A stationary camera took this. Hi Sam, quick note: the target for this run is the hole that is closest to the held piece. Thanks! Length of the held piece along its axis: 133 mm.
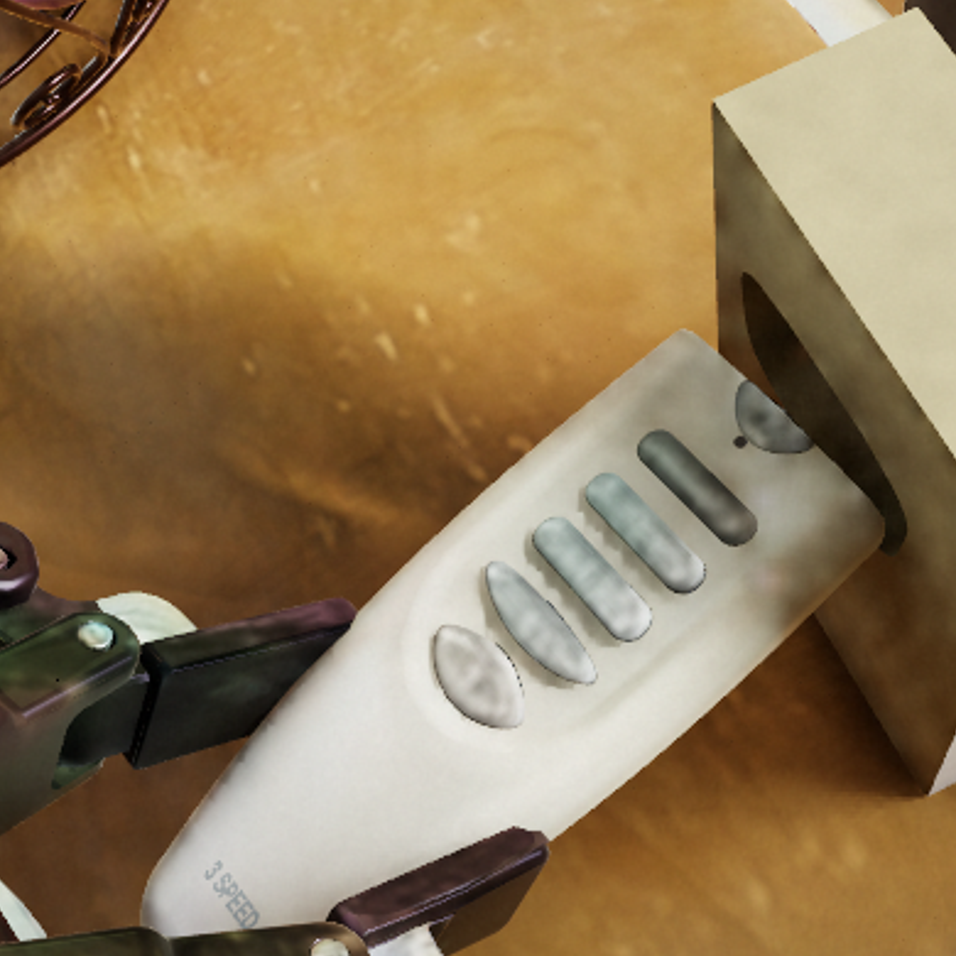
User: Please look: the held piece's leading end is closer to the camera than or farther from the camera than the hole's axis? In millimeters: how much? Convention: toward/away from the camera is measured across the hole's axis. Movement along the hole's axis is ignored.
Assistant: Closer, 1 mm

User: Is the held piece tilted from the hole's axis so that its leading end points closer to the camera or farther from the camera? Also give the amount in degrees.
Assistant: Closer, 3°

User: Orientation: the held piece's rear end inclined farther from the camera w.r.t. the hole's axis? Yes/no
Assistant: Yes
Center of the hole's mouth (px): (819,418)
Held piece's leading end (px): (788,432)
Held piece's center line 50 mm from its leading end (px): (557,642)
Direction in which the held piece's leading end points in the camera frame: [0.74, -0.67, 0.02]
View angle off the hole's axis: 73°
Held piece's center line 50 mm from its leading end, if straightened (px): (508,568)
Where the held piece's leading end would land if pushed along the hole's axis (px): (819,417)
